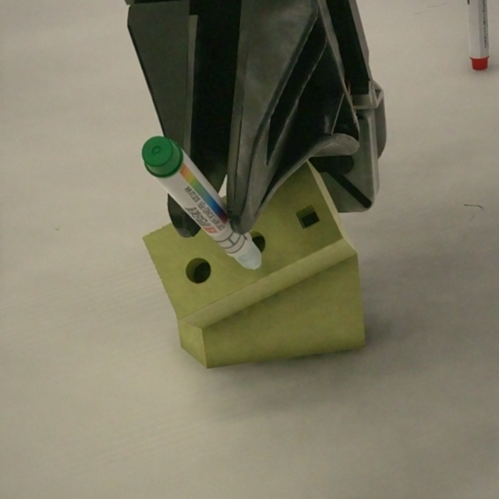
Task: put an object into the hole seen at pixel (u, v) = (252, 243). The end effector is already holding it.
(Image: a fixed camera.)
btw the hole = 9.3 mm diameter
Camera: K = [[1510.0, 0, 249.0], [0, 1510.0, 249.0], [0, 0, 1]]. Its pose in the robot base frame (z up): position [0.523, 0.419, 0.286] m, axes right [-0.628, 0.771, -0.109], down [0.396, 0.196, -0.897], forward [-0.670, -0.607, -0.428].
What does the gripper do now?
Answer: Swing the object's tail end 6° toward the bottom of the picture, pivoting on its leading end. Move the object 2 mm left and 8 mm toward the top of the picture. Then push it straight in.

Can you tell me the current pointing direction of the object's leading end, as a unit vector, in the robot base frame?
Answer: [-0.67, -0.37, -0.64]

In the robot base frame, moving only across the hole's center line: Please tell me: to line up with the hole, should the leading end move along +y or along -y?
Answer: -y

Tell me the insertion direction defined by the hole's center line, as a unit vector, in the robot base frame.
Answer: [-0.72, -0.40, -0.57]

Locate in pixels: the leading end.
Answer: (257, 266)

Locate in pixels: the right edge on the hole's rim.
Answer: (265, 243)

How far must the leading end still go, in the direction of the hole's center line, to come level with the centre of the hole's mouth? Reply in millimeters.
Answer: Can't tell exactly from nearly end-on: probably 0 to 26 mm. A side view would settle it.

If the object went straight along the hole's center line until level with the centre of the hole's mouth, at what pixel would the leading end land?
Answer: (258, 266)

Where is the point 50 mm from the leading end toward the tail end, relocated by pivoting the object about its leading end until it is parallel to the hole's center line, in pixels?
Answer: (226, 244)

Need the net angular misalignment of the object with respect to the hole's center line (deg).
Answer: 6°
